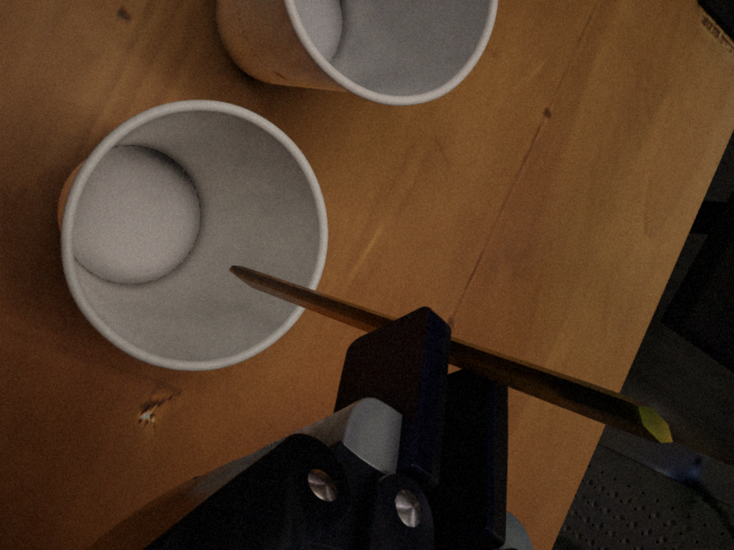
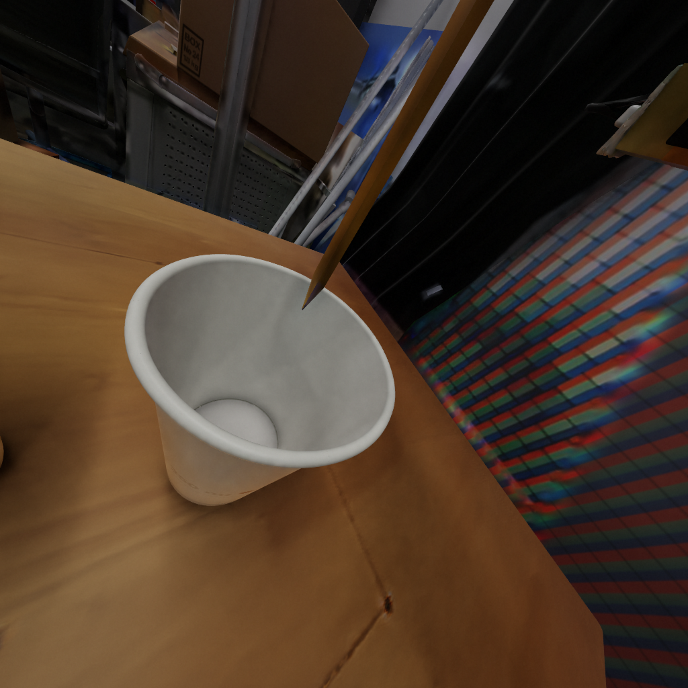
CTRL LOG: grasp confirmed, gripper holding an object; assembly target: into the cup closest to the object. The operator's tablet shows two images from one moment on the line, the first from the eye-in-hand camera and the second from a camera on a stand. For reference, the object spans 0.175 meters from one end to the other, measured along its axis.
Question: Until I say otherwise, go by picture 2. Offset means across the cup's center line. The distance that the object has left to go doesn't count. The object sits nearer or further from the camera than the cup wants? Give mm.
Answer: Further, 12.5 mm.
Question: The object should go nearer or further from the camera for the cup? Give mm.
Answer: Nearer, 12.5 mm.
